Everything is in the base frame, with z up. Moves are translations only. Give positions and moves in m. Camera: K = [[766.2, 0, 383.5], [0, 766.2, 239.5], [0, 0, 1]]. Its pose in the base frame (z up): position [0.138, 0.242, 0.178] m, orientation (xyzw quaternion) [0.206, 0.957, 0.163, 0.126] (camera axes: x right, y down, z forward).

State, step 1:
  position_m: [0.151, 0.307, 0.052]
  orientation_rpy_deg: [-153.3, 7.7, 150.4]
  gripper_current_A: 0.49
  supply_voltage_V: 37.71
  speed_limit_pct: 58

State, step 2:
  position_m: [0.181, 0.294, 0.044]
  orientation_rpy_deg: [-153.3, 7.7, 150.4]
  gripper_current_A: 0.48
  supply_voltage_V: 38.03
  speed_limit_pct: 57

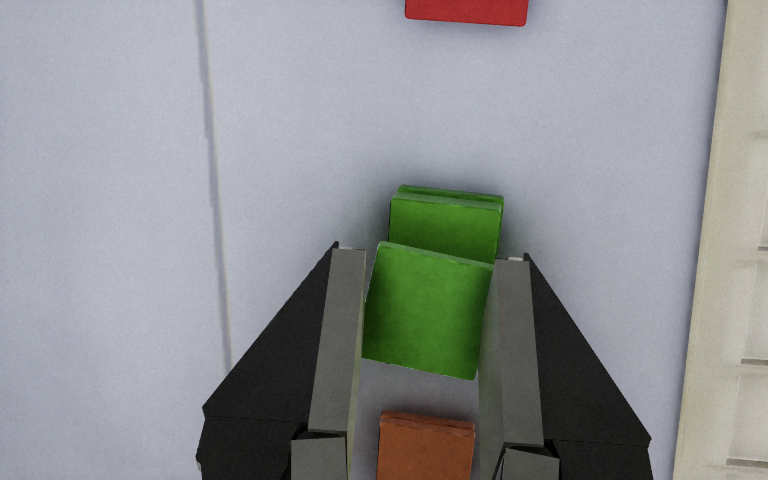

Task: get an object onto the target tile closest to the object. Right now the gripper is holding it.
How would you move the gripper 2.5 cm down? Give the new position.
[0.181, 0.294, 0.019]

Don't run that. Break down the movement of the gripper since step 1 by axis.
[0.030, -0.013, -0.008]

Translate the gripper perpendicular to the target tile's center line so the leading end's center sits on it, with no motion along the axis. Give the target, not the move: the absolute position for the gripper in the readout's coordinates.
[0.181, 0.294, 0.044]
